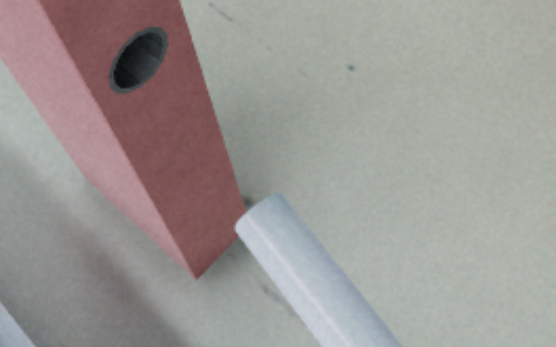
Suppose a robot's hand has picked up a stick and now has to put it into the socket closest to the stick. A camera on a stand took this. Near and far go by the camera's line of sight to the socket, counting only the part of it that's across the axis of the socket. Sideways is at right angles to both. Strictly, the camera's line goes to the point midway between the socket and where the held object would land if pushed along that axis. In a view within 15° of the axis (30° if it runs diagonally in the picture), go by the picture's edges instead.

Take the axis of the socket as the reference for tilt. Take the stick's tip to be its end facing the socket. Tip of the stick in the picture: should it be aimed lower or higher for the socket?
lower
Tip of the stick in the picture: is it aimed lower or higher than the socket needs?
higher
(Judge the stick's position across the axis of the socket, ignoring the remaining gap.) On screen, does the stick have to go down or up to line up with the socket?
Up
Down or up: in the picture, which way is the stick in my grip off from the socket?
down
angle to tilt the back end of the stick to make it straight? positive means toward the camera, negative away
+7°
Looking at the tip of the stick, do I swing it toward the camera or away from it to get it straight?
Away
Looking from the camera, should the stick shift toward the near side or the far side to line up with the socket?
Near side
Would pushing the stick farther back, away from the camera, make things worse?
Yes
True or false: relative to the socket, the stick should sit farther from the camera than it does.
False
